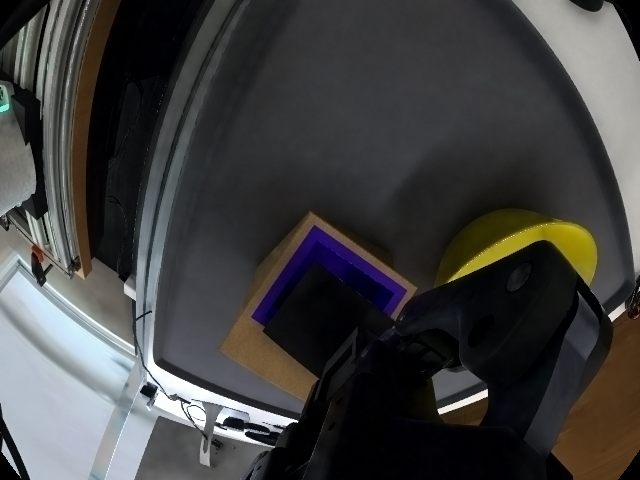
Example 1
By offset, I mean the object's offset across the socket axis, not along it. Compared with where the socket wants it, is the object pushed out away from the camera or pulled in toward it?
Pushed out

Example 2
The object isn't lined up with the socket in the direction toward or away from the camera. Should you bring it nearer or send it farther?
Nearer

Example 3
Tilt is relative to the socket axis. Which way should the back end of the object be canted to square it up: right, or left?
It should be canted right.

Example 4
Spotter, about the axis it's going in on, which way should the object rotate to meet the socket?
Counterclockwise

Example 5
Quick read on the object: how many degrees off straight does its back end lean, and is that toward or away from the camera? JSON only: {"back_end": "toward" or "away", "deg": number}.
{"back_end": "toward", "deg": 8}

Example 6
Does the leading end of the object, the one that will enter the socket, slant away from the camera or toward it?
away

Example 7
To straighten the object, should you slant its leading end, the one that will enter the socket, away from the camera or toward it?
toward

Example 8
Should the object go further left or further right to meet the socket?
right

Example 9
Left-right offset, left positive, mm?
7 mm

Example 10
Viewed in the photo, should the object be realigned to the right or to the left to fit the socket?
Right
